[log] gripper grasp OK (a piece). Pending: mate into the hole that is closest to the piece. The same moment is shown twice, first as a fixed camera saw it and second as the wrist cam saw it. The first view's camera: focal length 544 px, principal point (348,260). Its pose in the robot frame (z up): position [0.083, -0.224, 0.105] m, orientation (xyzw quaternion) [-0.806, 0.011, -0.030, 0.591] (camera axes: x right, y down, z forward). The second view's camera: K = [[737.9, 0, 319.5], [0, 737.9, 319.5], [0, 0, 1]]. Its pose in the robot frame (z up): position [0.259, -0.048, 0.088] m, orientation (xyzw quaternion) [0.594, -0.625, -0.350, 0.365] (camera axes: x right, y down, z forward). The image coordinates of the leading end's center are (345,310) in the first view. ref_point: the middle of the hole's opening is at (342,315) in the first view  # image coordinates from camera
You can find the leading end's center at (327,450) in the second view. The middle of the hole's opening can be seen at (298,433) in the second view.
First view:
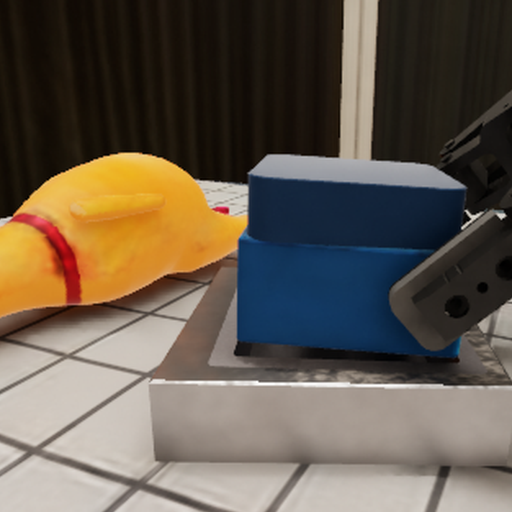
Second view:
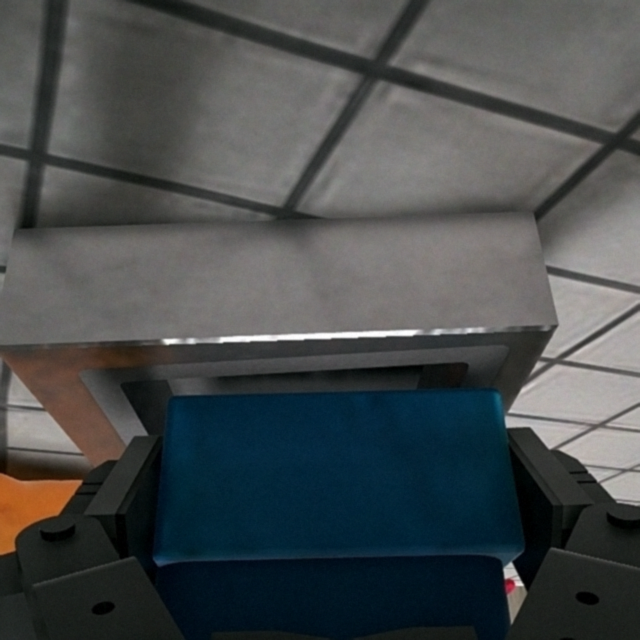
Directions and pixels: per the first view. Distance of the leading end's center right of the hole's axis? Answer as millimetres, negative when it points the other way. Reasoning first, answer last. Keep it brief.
Leading end at (345,310), hole at (342,315)
Gap along the axis ≈ 4.7 mm
Pushed straight in, it lands at (344,323)
Its miss has a component of 2.9 px right
Scale that way ≈ 2.79 px/mm
Offset = 2.9 / 2.79 = 1.0 mm
So: 1.0
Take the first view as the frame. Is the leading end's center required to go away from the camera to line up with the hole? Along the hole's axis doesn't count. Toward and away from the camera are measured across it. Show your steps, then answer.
The first view: leading end at (345,310), hole at (342,315)
The second view: leading end at (327,450), hole at (298,433)
Let g be the gap along the axis, d the offset away from the first view's camera, and s the offset to the right in the first view
s ≈ 1.0 mm
In the first view it looks 1.7 mm out along the axis: 0.92 g + 0.39 d = 1.7
In the second view it looks 6.7 mm across the axis (right is positive): -1.0 d + 0.01 s = 6.7
Solving: g = 4.7 mm, d = -6.7 mm
So: Yes
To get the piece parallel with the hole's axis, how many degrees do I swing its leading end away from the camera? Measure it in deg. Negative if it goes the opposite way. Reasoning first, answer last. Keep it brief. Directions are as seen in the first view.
If it were straight, the piece would be seen about 67° from end-on
It's seen about 69° from end-on
Its back end leans 69 - 67 = 2° away from the camera, so its leading end points towards the camera
So: 2
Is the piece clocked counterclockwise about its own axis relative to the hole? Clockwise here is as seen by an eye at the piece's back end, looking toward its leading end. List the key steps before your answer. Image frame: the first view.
Across its leading end, its midline runs from (248,304) to (441,317)
Matched to the hole, that would run from (247,305) to (441,316)
So it's rolled about 2° clockwise
So: No
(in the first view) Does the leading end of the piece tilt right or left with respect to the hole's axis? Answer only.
Left
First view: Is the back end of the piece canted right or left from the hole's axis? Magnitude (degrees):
Right, 2 deg
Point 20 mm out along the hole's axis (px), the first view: (343,263)
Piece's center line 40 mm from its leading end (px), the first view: (353,197)
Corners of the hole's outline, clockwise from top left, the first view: (256,280), (423,284), (459,363), (225,358)
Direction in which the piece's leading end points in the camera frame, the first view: [-0.07, 0.96, 0.28]
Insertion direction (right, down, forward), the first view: [-0.04, 0.95, 0.30]
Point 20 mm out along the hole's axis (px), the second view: (300,518)
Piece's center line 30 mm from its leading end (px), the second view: (330,583)
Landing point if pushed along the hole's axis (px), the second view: (326,431)
